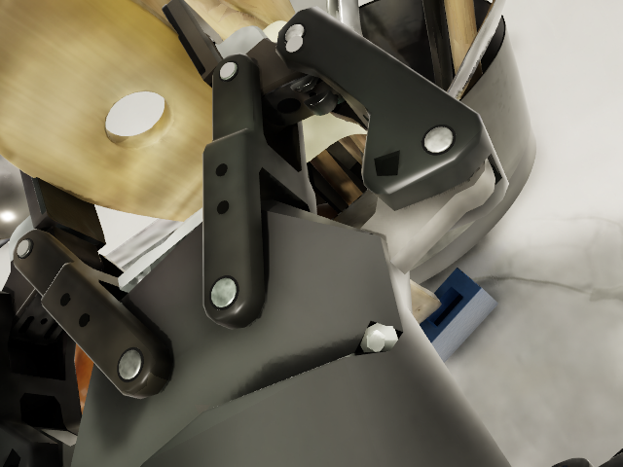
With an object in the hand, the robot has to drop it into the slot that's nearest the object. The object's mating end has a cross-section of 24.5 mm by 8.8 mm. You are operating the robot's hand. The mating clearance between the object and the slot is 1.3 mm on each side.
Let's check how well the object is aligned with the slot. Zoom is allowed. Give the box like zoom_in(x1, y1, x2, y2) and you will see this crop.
zoom_in(380, 240, 510, 370)
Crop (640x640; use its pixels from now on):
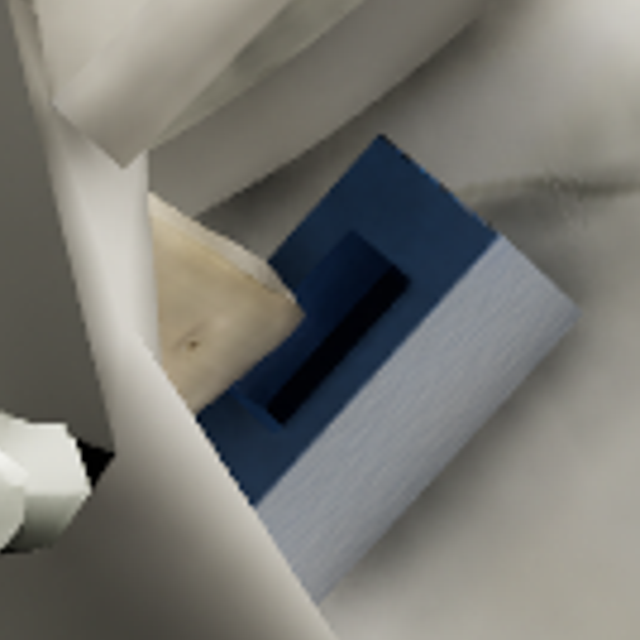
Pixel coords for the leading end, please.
(224, 352)
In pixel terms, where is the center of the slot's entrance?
(313, 330)
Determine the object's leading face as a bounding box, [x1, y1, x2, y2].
[143, 275, 306, 430]
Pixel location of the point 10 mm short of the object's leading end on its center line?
(197, 335)
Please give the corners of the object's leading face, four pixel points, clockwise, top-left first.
(143, 381), (268, 275), (306, 323), (179, 430)
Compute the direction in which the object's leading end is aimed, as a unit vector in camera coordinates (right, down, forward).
[0.51, 0.33, 0.80]
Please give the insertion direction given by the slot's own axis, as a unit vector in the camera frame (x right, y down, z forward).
[0.50, 0.33, 0.80]
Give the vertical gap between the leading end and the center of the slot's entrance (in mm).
3.4 mm
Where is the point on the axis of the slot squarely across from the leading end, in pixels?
(304, 324)
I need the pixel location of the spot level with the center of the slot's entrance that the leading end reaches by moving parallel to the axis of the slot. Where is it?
(233, 358)
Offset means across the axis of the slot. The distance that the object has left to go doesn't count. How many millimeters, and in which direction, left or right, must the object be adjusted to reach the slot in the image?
11.2 mm, right
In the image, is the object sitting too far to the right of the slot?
No
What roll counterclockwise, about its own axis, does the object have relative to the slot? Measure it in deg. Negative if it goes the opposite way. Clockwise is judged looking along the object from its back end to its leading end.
-9
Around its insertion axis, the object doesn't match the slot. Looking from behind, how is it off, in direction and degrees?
Clockwise by 9°
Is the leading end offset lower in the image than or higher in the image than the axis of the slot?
lower
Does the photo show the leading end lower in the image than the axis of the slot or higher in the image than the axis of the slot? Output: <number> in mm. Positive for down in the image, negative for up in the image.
2.3
